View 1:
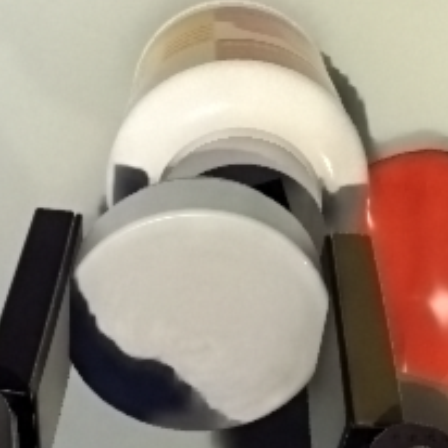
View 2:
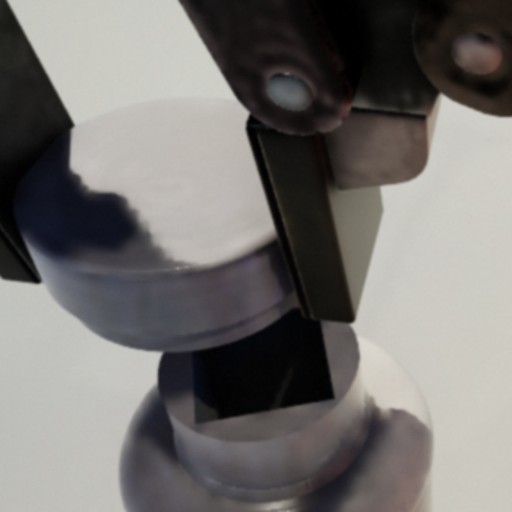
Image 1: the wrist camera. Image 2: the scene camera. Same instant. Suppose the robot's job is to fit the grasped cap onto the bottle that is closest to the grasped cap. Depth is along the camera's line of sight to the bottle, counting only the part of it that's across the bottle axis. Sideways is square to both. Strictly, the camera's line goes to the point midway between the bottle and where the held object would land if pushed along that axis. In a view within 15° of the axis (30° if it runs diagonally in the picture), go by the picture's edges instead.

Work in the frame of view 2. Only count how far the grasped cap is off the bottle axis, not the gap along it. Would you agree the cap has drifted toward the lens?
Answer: No
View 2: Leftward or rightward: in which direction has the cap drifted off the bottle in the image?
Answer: Leftward
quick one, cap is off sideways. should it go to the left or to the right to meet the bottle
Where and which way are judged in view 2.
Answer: to the right
